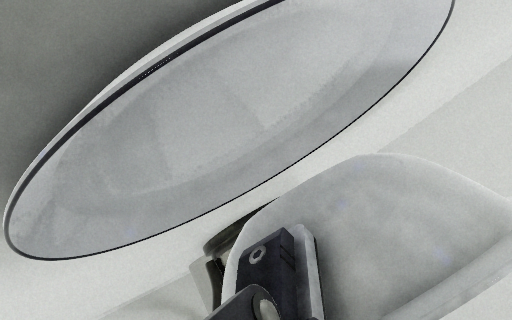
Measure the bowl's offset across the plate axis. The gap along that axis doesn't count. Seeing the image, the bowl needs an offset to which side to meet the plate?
The left
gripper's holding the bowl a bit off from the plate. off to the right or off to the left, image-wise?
to the right
